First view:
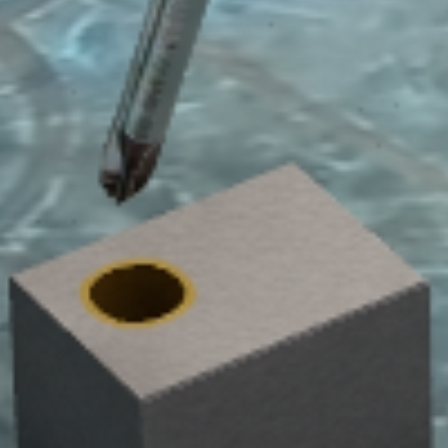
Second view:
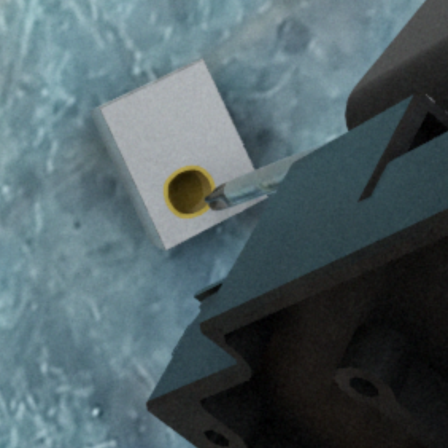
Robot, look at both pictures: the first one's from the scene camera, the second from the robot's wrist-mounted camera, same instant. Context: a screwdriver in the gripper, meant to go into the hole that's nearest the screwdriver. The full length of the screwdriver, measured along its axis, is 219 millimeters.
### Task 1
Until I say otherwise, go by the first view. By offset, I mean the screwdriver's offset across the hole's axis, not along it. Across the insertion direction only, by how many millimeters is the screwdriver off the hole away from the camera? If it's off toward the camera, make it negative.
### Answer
-3 mm
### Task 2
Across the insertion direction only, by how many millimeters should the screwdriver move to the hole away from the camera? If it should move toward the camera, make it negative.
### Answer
+3 mm
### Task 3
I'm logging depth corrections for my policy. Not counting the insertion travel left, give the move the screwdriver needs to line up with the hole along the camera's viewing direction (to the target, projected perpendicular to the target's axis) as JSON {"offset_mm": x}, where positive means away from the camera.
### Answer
{"offset_mm": 3}
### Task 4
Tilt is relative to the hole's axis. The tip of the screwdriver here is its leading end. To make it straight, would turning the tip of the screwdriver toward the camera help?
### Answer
Yes
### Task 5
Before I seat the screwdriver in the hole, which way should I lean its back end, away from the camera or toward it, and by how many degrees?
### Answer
Away from the camera, by 16 degrees.
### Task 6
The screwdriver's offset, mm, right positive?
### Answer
-2 mm
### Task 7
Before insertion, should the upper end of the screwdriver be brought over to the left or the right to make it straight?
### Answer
left
